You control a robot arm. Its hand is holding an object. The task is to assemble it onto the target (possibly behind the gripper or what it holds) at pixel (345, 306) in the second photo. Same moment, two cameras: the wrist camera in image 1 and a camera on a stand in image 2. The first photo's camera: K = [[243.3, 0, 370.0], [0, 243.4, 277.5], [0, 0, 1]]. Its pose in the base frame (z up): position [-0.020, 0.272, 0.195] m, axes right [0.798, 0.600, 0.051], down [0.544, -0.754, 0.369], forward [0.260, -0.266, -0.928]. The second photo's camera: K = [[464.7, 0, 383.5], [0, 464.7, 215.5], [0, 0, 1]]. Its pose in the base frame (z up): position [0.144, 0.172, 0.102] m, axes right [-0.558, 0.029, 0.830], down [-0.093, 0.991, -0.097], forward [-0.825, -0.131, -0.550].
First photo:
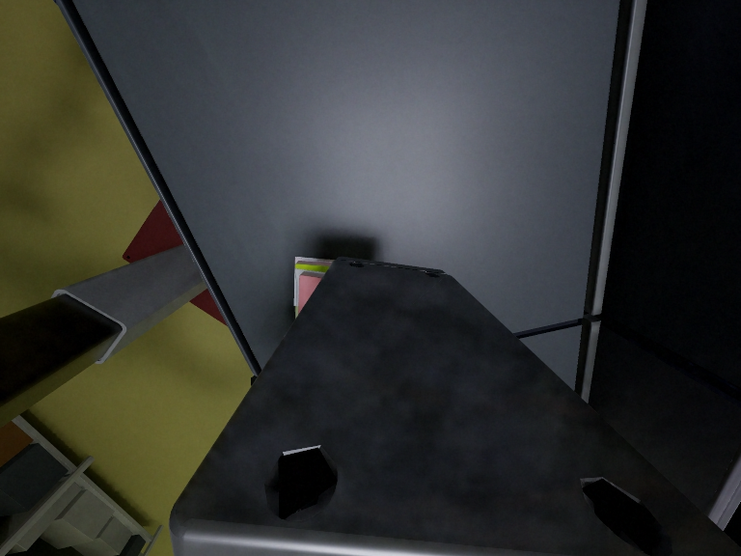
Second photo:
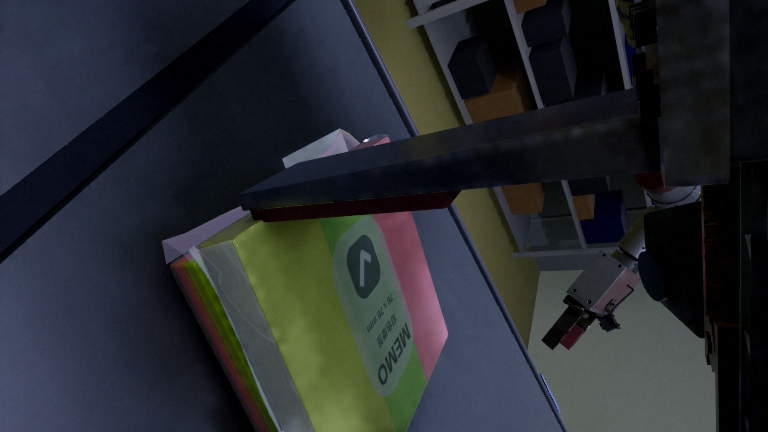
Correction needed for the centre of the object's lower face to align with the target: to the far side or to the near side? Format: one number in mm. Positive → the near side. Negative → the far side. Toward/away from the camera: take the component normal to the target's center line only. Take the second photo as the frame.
-7.1

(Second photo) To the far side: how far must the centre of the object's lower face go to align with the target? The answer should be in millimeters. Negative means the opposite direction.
+7.1

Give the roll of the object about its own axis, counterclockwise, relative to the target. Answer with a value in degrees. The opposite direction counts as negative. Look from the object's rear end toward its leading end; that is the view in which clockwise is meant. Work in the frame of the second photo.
-2

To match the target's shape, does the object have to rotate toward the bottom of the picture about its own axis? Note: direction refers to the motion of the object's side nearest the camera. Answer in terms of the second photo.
yes

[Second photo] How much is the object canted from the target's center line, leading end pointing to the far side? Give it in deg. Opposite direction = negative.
-5

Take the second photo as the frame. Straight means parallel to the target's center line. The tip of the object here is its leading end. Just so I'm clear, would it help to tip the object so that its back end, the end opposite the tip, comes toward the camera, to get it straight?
Yes

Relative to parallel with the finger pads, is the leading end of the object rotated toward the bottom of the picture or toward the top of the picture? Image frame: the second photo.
down

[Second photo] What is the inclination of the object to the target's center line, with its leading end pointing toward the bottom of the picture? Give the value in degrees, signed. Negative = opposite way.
+3
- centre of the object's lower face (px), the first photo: (347, 319)
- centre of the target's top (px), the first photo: (341, 310)
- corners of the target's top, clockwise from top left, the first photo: (293, 262), (392, 270), (380, 351), (294, 346)
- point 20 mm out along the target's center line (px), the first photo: (339, 323)
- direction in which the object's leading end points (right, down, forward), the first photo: [0.05, -0.35, 0.94]
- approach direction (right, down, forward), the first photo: [-0.05, -0.37, 0.93]
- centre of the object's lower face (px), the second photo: (347, 306)
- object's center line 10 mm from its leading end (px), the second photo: (377, 305)
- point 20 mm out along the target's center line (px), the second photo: (400, 307)
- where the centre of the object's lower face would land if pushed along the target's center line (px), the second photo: (330, 306)
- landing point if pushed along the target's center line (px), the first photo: (347, 315)
